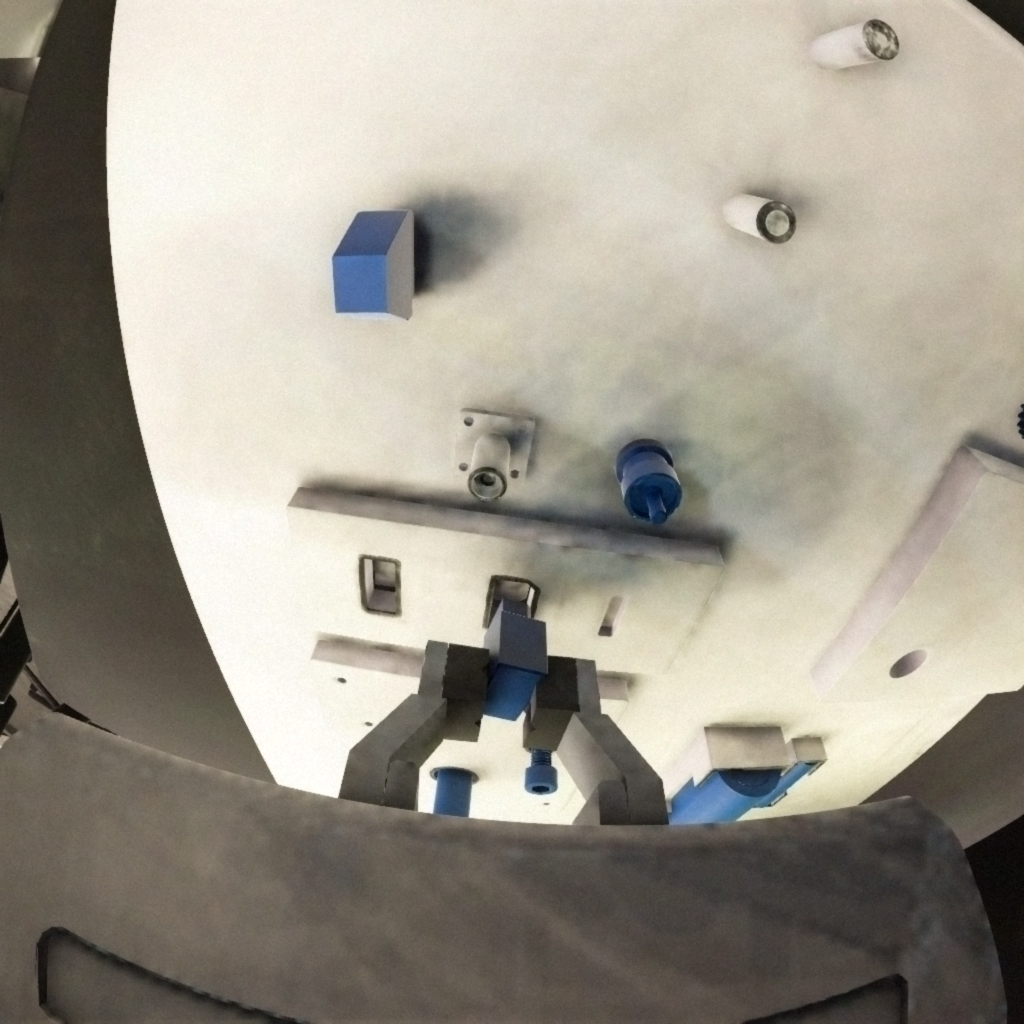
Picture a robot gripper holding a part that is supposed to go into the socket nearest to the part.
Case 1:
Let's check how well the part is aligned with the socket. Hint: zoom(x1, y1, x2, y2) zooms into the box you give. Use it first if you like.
zoom(380, 550, 600, 770)
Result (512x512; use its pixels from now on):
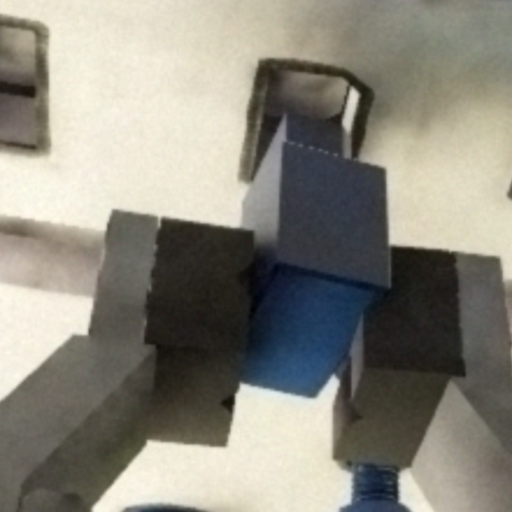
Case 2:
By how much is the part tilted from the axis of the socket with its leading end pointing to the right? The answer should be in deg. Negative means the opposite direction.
-1
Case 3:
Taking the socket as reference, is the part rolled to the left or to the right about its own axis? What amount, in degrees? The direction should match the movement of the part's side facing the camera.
right, 12 degrees
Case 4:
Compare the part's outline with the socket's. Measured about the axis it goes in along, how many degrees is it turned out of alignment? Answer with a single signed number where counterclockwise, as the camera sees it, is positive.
-12 degrees
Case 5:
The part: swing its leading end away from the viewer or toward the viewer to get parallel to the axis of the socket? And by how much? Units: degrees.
toward, 3 degrees
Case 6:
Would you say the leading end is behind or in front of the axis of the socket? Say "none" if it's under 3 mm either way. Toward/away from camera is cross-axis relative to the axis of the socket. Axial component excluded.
none
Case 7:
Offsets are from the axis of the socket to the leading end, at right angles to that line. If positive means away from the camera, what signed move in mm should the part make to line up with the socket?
+0.6 mm
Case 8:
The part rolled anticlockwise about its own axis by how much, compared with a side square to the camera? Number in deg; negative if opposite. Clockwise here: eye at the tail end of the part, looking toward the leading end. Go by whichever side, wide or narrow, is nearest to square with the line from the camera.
-18
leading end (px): [297, 167]
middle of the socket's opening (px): [304, 133]
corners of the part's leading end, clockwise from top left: [287, 110], [356, 129], [306, 218], [242, 202]
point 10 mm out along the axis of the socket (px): [300, 197]
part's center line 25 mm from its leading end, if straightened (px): [285, 349]
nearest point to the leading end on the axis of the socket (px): [302, 170]
